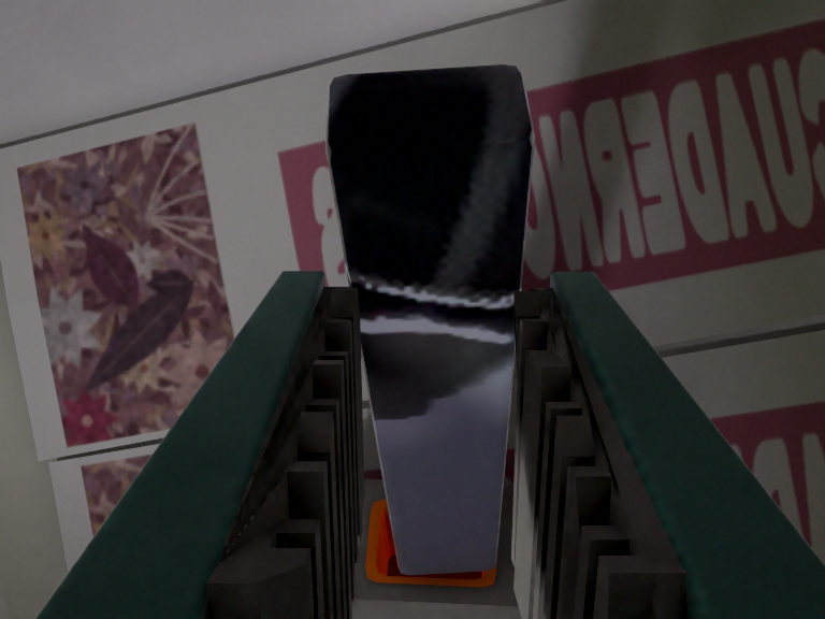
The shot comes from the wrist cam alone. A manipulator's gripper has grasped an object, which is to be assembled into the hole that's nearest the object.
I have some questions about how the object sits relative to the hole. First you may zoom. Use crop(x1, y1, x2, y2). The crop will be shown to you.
crop(320, 269, 670, 619)
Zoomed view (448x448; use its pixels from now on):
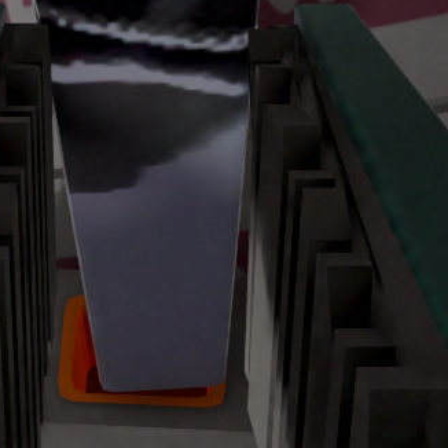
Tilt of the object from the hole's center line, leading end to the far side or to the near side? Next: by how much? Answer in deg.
0°
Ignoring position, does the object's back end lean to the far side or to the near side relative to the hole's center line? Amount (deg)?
0°
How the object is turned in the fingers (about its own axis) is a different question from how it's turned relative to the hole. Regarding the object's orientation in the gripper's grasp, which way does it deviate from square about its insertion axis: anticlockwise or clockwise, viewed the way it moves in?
Anticlockwise
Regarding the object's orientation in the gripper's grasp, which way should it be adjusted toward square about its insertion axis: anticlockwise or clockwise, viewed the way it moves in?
Clockwise
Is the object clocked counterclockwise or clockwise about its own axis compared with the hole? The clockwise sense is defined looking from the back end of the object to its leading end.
Counterclockwise
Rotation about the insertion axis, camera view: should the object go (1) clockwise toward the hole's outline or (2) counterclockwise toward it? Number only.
1
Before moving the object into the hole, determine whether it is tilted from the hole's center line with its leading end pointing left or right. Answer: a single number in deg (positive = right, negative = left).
1
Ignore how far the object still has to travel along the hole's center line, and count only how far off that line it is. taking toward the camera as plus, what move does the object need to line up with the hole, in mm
-1.9 mm
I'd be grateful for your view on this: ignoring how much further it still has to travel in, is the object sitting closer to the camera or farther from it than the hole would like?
closer
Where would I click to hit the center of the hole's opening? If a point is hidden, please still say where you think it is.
(143, 349)
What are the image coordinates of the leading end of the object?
(161, 353)
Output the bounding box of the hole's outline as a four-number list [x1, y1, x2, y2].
[70, 302, 212, 398]
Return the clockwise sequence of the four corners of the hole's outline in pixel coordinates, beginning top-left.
(77, 302), (212, 307), (212, 398), (70, 392)
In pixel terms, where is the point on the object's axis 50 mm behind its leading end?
(152, 148)
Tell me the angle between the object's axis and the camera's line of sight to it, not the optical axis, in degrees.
21°
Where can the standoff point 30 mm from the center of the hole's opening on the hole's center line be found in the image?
(138, 245)
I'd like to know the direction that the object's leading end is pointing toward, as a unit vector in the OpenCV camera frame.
[0.05, 0.60, 0.80]
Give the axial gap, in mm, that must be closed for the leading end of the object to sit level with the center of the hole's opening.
3.1 mm
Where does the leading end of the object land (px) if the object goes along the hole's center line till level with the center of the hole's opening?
(161, 362)
